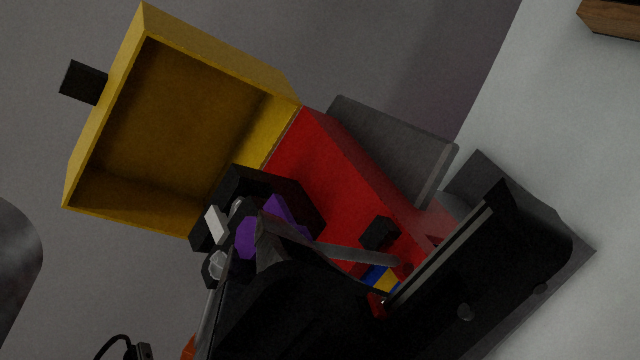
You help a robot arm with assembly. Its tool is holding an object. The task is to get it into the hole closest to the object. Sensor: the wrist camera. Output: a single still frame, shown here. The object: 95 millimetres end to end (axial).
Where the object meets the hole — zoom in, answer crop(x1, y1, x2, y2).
crop(340, 210, 440, 310)
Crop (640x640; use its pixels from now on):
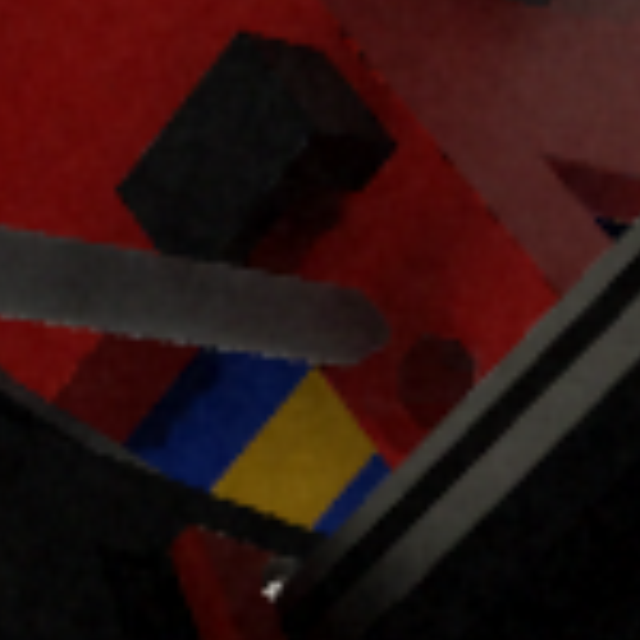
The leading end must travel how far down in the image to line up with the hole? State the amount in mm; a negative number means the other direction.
3
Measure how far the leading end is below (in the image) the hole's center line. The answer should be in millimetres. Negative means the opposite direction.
-3
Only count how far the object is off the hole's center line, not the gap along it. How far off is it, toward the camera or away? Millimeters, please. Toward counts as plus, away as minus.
-3 mm
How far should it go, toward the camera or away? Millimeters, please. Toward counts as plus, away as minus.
+3 mm
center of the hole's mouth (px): (421, 379)
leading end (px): (381, 332)
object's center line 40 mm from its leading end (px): (40, 277)
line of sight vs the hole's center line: 37°
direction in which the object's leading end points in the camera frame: [0.71, 0.21, 0.68]
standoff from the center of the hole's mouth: 1 mm
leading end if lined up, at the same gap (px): (411, 377)
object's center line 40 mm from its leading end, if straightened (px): (30, 281)
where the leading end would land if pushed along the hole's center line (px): (391, 334)
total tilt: 1°
